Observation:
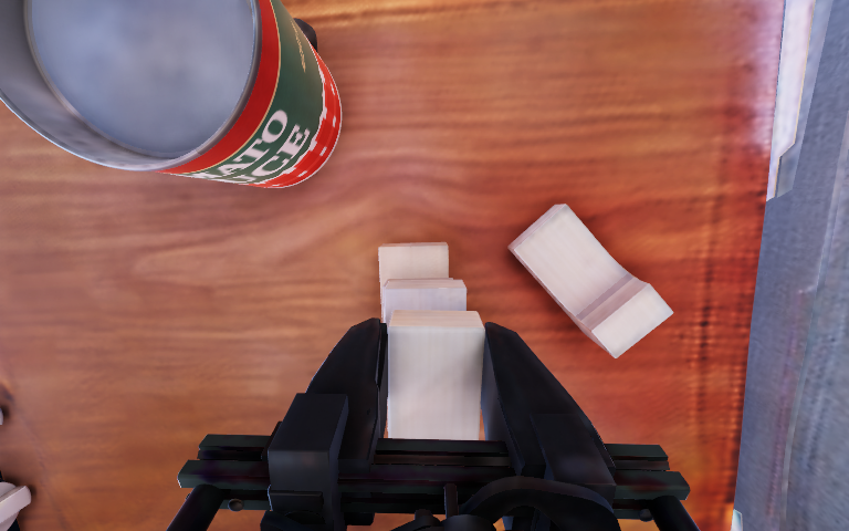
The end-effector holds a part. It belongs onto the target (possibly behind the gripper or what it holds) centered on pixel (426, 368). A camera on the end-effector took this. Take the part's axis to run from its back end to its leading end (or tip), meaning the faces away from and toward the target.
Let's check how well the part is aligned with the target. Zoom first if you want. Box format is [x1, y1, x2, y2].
[220, 171, 580, 531]
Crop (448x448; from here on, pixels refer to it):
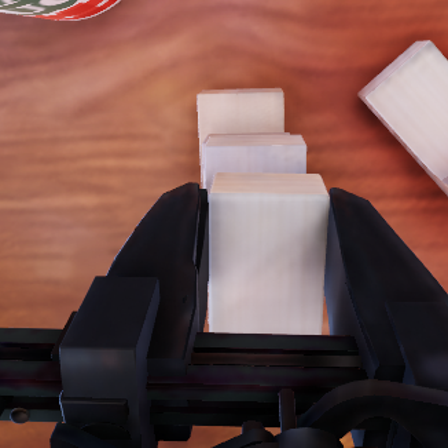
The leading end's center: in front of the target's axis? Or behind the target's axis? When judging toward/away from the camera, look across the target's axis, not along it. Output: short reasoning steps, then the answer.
Leading end at (265, 270), target at (256, 246)
Gap along the axis ≈ 2.1 mm
Pushed straight on, it lands at (265, 266)
Its miss has a component of 20.8 px away from the viewer
Scale that way ≈ 3.14 px/mm
Offset = 20.8 / 3.14 = 6.6 mm
Answer: Behind
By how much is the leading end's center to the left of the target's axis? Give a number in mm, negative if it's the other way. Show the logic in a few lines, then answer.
Leading end at (265, 270), target at (256, 246)
Gap along the axis ≈ 2.1 mm
Pushed straight on, it lands at (265, 266)
Its miss has a component of 8.4 px to the right
Scale that way ≈ 3.37 px/mm
Offset = 8.4 / 3.37 = 2.5 mm
Answer: -2.5
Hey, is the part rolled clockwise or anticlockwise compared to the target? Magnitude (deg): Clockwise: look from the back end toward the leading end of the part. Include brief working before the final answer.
Across its leading end, its midline runs from (214, 269) to (316, 271)
Matched to the target, that would run from (214, 271) to (316, 270)
So it's rolled about 2° clockwise
Answer: 2° clockwise
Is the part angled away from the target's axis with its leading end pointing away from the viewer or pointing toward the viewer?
Toward
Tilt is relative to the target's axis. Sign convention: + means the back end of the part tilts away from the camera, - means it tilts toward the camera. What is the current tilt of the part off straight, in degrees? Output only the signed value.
+4
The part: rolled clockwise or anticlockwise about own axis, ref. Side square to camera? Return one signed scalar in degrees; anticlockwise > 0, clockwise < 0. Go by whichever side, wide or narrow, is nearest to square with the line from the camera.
-3
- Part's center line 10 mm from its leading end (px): (266, 292)
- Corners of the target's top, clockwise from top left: (202, 145), (308, 144), (306, 339), (209, 339)
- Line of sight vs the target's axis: 27°
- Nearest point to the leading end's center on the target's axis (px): (256, 249)
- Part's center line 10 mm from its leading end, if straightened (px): (265, 290)
